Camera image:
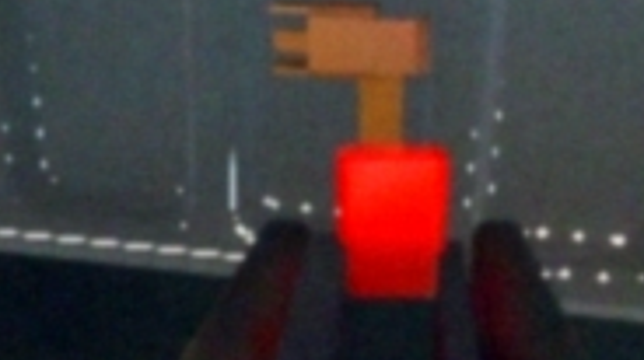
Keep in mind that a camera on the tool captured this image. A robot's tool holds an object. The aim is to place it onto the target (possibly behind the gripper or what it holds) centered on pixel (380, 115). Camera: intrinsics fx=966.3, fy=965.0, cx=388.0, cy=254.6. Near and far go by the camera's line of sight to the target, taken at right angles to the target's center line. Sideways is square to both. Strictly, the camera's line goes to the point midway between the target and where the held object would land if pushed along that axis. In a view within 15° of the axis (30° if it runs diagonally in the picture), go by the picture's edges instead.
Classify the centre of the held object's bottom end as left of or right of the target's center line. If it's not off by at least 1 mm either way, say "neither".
Right
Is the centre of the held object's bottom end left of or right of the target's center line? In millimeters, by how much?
4.2 mm right
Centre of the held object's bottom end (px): x=392, y=211
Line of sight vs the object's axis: 20.0°
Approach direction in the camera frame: [0.13, -0.41, 0.90]
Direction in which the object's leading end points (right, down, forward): [0.02, -0.38, 0.92]
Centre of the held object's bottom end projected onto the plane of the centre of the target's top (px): x=423, y=117
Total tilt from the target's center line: 6.3°
